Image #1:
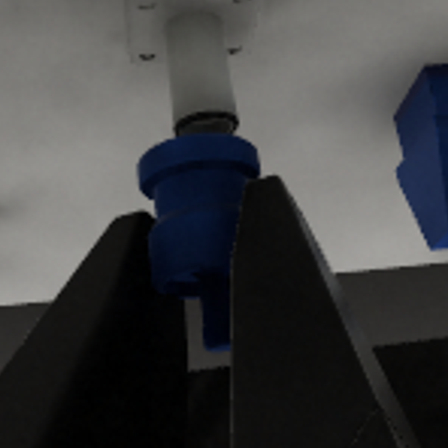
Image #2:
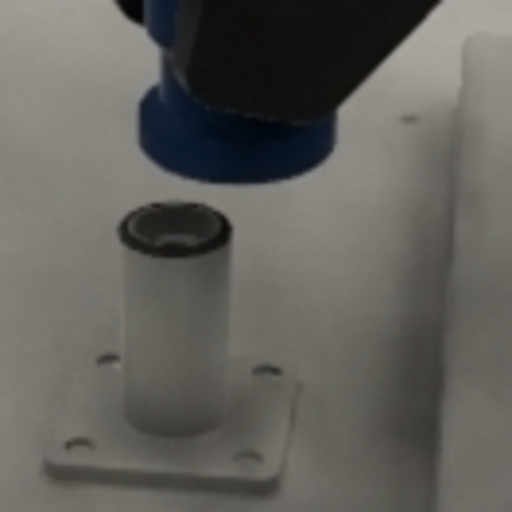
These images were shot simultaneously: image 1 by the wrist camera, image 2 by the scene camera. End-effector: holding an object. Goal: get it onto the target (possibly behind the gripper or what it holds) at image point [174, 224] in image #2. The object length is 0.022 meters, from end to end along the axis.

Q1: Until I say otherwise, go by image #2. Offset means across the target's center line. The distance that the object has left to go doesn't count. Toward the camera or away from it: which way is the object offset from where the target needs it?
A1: Away
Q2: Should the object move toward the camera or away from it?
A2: toward
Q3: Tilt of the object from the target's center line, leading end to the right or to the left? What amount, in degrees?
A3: 0°
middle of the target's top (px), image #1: (206, 130)
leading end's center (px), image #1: (197, 157)
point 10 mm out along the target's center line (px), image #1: (216, 204)
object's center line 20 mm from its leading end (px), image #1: (218, 327)
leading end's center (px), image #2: (237, 145)
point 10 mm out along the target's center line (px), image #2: (174, 97)
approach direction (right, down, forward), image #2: [0.00, 0.93, 0.37]
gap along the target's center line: 5.6 mm
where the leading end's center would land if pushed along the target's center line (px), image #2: (236, 215)
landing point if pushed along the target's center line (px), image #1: (191, 115)
